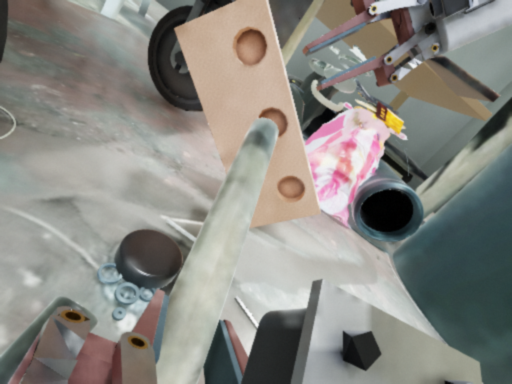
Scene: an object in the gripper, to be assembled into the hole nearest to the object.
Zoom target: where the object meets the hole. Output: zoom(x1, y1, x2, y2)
zoom(170, 80, 340, 250)
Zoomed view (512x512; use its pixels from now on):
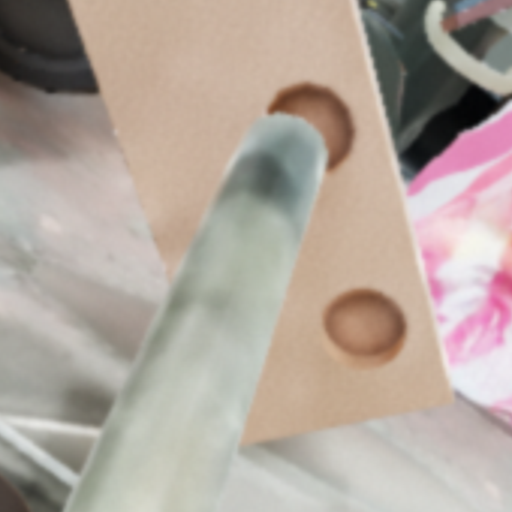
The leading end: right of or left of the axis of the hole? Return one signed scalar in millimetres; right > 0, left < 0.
-2.7
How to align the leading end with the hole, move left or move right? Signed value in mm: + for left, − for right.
-2.7
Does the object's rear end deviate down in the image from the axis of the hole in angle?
yes
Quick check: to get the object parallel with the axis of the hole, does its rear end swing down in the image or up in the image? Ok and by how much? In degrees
up, 24°
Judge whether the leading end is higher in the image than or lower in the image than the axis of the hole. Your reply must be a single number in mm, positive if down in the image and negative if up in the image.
0.9
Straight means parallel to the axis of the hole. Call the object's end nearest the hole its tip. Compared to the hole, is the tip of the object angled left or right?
Right.
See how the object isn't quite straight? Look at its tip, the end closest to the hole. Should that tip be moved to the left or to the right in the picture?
Left
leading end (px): (285, 149)
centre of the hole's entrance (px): (306, 132)
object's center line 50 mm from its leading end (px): (241, 251)
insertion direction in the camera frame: [0.17, -0.37, 0.91]
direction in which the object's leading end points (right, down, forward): [0.26, -0.71, 0.66]
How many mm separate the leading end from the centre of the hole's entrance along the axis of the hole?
Hard to tell from nearly end-on: probably 21 to 51 mm. A side view would help.
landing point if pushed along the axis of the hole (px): (298, 135)
